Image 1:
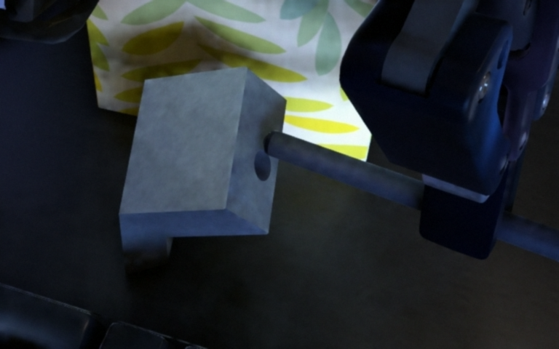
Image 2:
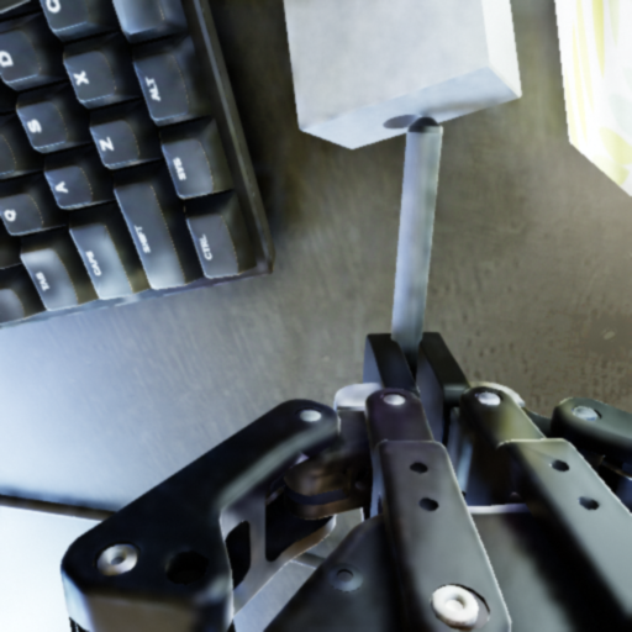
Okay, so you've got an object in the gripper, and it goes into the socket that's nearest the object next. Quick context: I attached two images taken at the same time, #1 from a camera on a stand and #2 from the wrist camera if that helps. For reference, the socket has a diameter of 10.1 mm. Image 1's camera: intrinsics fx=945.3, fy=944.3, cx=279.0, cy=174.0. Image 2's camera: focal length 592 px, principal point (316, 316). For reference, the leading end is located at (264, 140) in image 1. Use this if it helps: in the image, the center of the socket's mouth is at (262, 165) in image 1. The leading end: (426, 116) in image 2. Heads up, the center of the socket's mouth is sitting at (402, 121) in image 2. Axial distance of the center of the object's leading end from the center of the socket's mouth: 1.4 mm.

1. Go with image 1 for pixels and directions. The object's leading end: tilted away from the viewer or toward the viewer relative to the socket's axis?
Toward

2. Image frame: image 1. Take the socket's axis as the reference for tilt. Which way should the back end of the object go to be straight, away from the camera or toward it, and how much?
Toward the camera, 4.9 degrees.

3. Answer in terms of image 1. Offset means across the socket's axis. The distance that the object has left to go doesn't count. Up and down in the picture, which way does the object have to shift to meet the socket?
Down

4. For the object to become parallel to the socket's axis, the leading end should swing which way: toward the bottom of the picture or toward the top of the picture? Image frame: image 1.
Down

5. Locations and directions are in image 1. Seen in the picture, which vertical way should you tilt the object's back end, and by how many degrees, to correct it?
Up, 22.2°
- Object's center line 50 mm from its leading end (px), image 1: (408, 191)
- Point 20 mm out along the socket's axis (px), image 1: (317, 161)
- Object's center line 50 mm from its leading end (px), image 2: (408, 311)
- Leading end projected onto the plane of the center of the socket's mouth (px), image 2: (425, 110)
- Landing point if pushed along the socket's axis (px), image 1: (260, 140)
